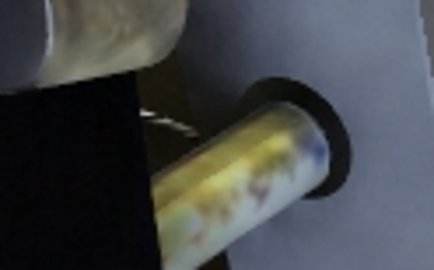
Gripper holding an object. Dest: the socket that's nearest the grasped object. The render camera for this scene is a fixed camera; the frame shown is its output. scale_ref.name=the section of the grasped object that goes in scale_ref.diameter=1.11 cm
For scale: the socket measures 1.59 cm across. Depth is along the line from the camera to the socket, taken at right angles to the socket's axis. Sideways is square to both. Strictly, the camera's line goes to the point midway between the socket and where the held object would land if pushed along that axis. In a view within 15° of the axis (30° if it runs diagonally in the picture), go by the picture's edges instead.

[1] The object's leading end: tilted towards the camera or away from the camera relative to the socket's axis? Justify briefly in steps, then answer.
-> If it were straight, the object would be seen about 44° from end-on
It's seen about 52° from end-on
Its tail end leans 52 - 44 = 8° away from the camera, so its leading end points towards the camera
Final answer: Towards

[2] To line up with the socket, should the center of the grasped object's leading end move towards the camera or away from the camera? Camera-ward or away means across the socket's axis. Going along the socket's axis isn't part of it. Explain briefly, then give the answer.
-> Leading end at [298, 140], socket at [292, 138]
Gap along the axis ≈ 1.1 mm
Pushed straight in, it lands at [303, 136]
Its miss has a component of 9.8 px towards the camera
Scale that way ≈ 6.2 px/mm
Offset = 9.8 / 6.2 = 1.6 mm
Final answer: Away

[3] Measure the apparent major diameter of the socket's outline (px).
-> 137 px

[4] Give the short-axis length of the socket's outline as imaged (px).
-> 99 px

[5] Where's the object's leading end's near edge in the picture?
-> [321, 120]

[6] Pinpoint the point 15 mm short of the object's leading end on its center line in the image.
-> [209, 199]

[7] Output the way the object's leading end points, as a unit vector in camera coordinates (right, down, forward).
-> [0.69, -0.45, 0.57]
